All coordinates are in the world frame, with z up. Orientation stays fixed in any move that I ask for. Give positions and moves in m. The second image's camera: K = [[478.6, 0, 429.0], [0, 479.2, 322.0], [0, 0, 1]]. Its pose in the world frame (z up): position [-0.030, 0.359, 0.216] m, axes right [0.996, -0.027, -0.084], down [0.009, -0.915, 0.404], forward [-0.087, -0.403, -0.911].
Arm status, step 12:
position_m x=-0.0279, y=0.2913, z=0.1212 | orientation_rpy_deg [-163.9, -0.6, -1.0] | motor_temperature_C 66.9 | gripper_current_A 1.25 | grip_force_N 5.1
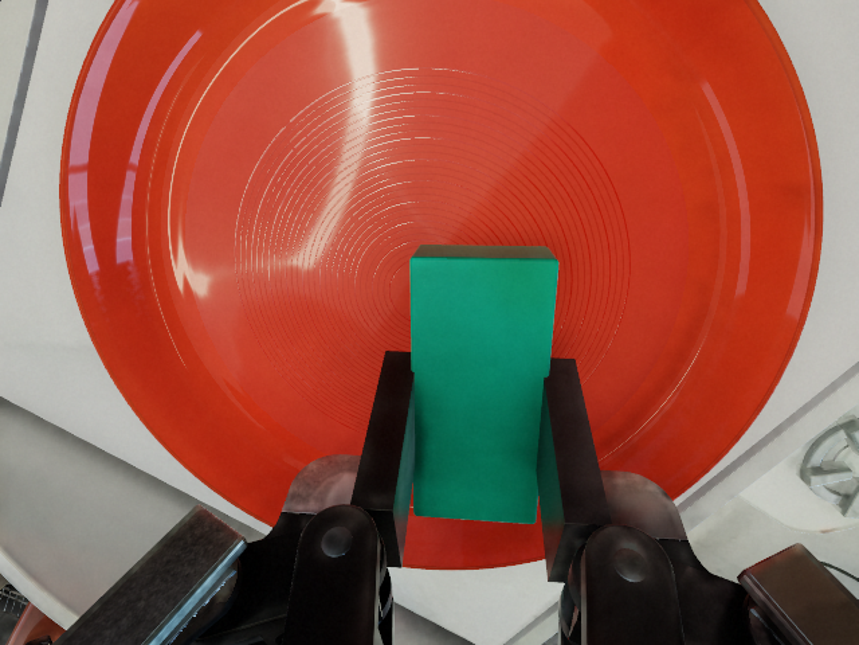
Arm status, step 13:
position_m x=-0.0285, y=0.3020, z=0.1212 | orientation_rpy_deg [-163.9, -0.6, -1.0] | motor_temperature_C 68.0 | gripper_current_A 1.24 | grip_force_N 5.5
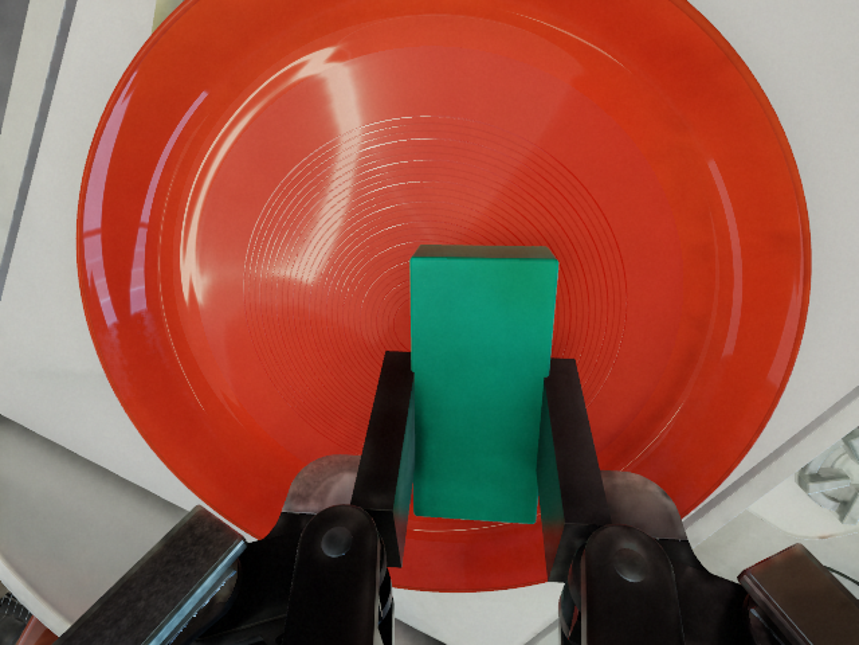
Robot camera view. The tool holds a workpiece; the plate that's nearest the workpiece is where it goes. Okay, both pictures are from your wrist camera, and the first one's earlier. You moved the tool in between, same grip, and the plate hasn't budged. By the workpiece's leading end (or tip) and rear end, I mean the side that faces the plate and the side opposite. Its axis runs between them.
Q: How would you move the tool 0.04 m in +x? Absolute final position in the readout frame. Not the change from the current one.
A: x=0.0115, y=0.3020, z=0.1212
